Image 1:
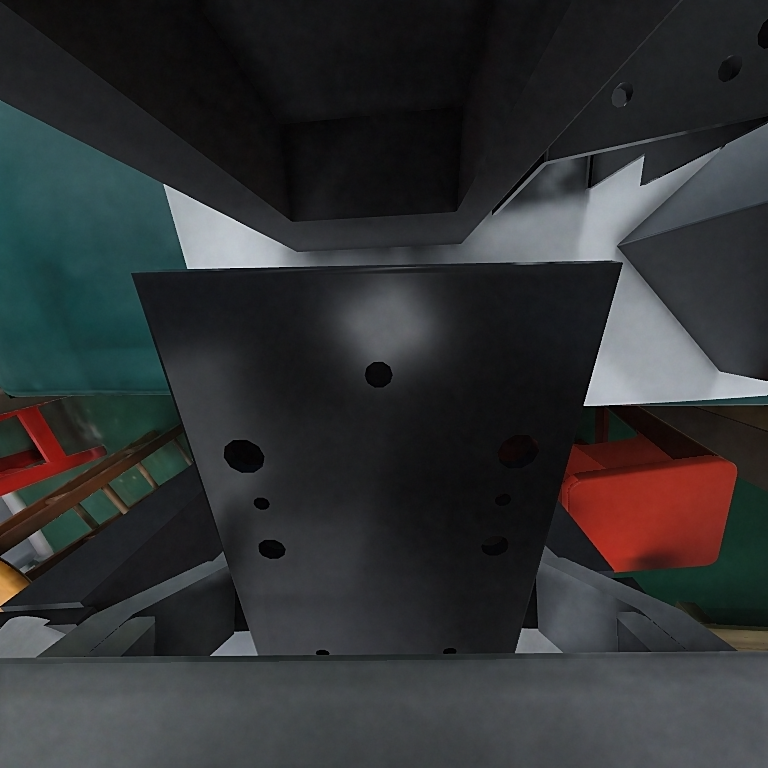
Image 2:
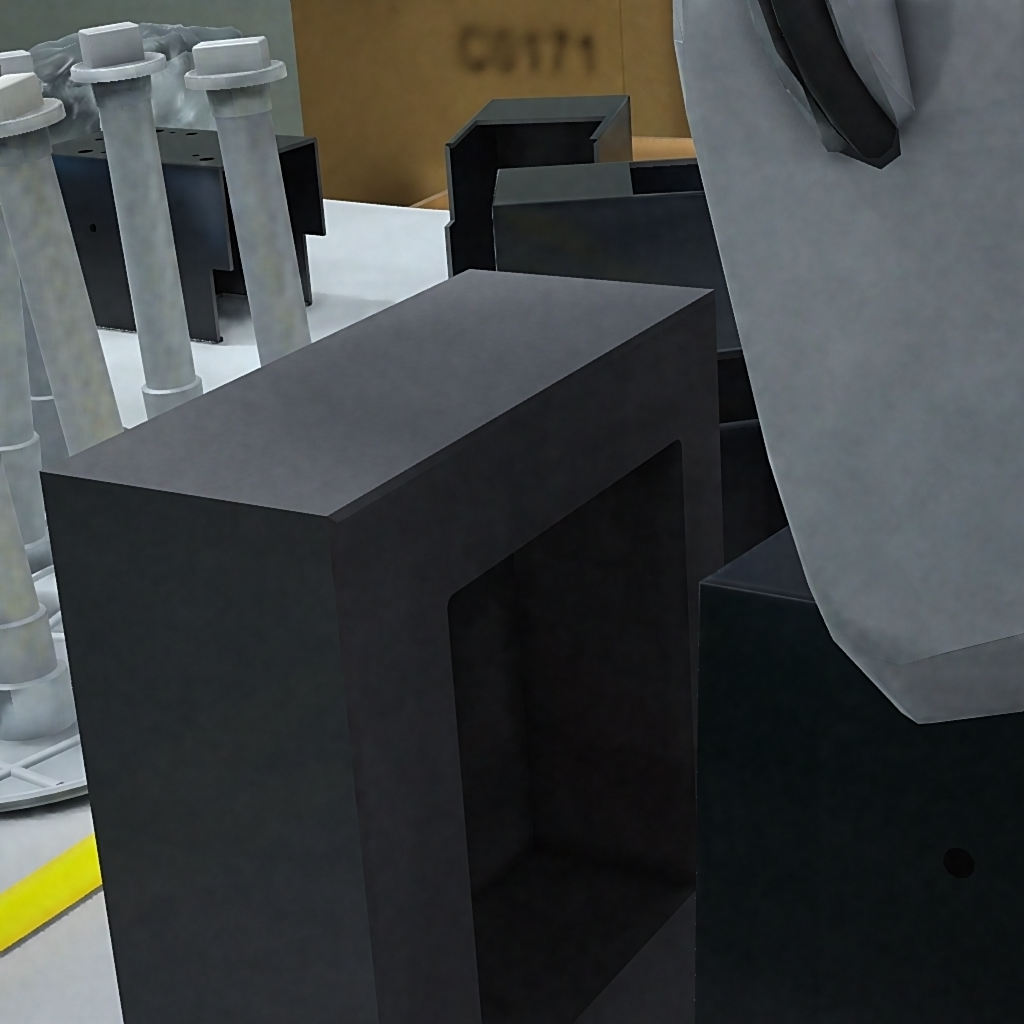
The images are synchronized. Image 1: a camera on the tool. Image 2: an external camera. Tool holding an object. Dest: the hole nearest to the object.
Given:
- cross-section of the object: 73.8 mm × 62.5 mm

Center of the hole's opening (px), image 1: (350, 159)
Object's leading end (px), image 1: (379, 286)
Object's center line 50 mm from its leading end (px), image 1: (383, 445)
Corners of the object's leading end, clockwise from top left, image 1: (122, 268), (630, 258), (455, 291), (307, 294)
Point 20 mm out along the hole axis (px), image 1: (356, 251)
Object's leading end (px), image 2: (792, 766)
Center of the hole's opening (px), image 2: (589, 761)
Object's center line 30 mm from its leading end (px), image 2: (1000, 810)
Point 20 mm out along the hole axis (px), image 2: (714, 787)
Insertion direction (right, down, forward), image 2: [-0.86, -0.13, 0.50]
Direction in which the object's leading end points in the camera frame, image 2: [-0.86, -0.14, 0.50]
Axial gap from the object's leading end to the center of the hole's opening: 29.0 mm
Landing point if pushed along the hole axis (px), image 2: (609, 729)
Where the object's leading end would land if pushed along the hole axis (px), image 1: (376, 152)
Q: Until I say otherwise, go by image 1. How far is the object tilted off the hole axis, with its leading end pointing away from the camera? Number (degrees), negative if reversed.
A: 0
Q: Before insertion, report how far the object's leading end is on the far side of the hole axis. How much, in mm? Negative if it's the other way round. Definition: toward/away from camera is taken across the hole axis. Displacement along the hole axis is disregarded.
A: -3.0
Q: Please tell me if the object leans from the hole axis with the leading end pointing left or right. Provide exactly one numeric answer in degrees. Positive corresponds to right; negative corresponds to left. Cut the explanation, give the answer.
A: 0
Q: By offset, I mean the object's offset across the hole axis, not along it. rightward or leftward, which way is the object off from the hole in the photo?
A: rightward
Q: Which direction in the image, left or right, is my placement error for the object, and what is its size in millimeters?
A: Right, 6.1 mm
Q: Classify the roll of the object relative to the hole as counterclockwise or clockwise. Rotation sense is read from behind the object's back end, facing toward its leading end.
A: Clockwise
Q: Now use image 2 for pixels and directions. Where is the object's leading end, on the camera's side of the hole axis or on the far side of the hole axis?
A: Far side
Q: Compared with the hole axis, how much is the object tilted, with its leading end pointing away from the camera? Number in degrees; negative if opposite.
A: 0
